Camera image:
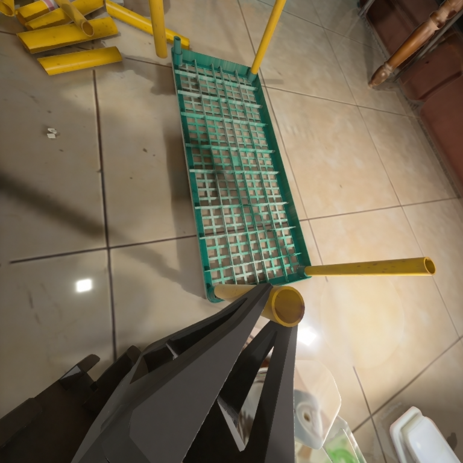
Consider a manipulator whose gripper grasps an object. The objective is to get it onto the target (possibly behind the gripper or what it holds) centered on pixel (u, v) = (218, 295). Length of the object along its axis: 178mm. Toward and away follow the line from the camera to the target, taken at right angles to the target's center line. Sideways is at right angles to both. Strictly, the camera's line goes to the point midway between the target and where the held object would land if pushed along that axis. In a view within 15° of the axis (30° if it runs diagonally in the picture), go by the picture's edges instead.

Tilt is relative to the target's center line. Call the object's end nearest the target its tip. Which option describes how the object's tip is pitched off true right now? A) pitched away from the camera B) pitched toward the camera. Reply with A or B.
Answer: A

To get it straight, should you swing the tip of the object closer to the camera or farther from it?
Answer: closer

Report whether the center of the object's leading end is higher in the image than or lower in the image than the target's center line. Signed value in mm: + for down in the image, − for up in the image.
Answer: -7

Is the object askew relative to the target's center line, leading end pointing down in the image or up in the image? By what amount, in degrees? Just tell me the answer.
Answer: down, 1°
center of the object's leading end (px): [220, 290]
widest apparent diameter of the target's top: 11 px
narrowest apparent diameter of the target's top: 10 px
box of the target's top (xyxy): [213, 290, 223, 301]
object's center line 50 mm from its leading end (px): [228, 292]
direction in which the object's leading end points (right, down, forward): [-0.26, 0.29, 0.92]

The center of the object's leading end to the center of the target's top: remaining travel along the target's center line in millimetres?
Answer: Hard to tell at this size: about 0 to 11 mm. A closer look would settle it.
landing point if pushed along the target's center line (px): [219, 290]
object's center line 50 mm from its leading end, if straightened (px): [230, 293]
